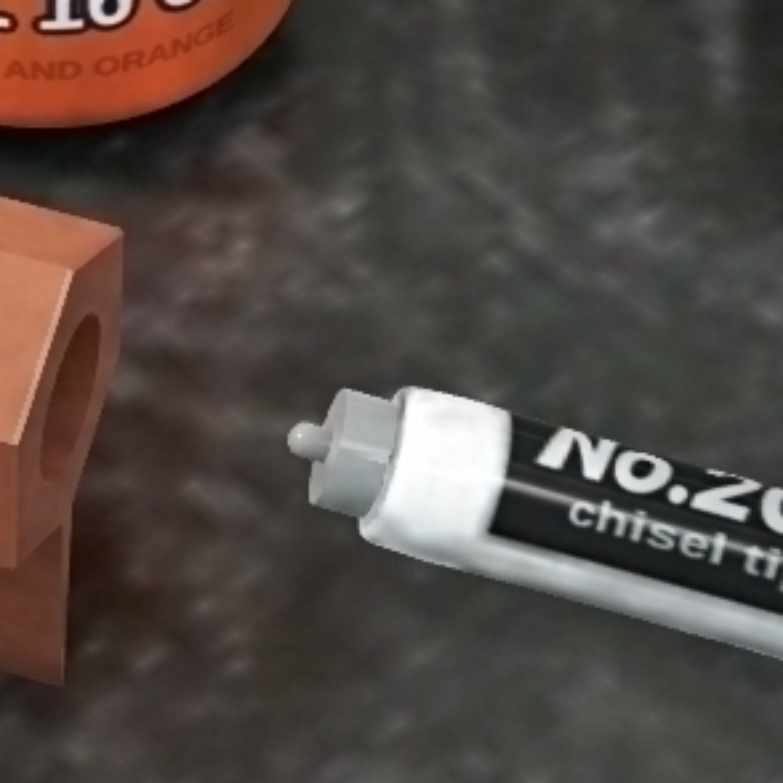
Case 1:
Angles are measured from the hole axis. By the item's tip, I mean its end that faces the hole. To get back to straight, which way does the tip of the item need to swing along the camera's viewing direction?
Away from the camera

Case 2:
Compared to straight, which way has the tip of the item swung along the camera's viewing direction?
Toward the camera

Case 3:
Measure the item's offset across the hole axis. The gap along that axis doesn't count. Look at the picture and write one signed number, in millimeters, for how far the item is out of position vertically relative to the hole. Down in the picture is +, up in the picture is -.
-2.2 mm

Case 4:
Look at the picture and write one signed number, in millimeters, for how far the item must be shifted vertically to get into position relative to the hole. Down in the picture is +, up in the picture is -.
+2.2 mm

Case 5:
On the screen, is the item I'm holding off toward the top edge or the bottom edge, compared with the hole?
top
